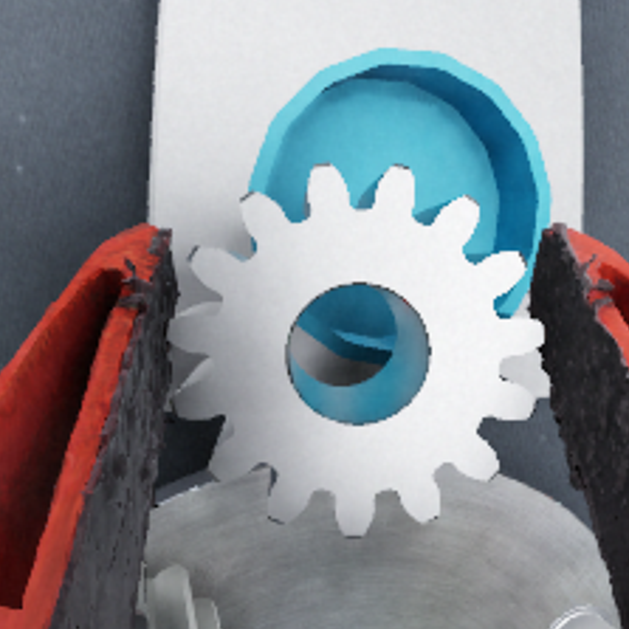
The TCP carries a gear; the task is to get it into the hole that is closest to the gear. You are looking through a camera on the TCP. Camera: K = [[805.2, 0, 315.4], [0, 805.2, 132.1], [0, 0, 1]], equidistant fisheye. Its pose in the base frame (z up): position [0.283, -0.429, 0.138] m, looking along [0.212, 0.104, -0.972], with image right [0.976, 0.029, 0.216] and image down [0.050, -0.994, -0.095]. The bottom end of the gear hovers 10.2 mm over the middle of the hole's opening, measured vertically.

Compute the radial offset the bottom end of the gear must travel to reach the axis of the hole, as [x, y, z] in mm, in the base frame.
[12.8, 17.9, 0.0]
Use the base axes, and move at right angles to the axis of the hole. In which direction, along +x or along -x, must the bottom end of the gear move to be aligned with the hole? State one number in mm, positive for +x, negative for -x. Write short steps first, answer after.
Move toward the bottom of the picture ≈ -20.1 mm, along [-0.20, -0.98, 0.00]
Move to the far side ≈ 8.9 mm, along [0.98, -0.20, 0.00]
x: -20.1 × -0.2 + 8.9 × 0.98 = 12.7 mm
Answer: 12.7
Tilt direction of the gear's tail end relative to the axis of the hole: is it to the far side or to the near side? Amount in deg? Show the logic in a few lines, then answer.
If it were straight, the gear would be seen about 17° from end-on
It's seen about 7° from end-on
Its tail end leans 17 - 7 = 10° to the near side, so its leading end points to the far side
Answer: near side, 10 degrees
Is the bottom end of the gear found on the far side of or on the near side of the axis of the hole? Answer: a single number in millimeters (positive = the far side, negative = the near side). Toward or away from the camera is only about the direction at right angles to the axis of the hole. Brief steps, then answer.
Leading end at [342, 332], hole at [409, 207]
Gap along the axis ≈ 10.2 mm
Pushed straight in, it lands at [325, 323]
Its miss has a component of 55.8 px to the near side
Scale that way ≈ 6.28 px/mm
Offset = 55.8 / 6.28 = 8.9 mm
Answer: -8.9
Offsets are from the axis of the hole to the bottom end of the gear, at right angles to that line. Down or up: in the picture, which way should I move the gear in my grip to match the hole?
up
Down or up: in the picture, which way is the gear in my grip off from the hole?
down
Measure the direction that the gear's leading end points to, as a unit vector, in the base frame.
[0.18, -0.05, -0.98]
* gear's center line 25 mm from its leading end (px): [358, 354]
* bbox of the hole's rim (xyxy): [266, 64, 538, 351]
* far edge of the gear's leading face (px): [487, 362]
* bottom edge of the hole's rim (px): [376, 350]
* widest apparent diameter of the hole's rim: 287 px
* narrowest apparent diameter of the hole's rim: 270 px
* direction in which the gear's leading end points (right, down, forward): [-0.04, 0.15, 0.99]
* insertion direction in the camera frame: [-0.22, 0.10, 0.97]
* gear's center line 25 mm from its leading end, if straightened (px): [399, 365]
